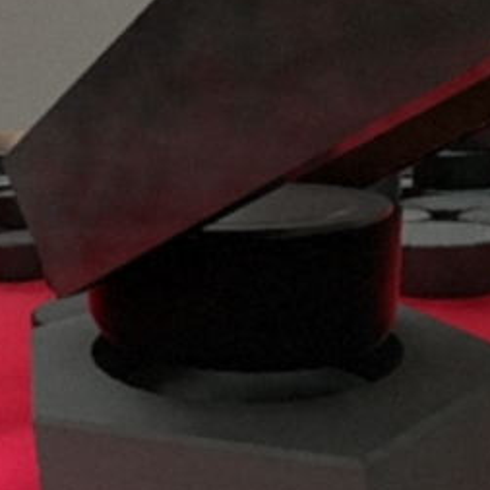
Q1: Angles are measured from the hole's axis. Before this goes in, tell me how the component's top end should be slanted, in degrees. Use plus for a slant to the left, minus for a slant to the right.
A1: +3°
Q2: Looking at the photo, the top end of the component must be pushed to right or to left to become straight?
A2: left
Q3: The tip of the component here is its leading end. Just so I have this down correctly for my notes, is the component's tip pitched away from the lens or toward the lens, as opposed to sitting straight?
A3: Away
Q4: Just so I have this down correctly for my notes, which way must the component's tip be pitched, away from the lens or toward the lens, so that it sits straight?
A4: Toward
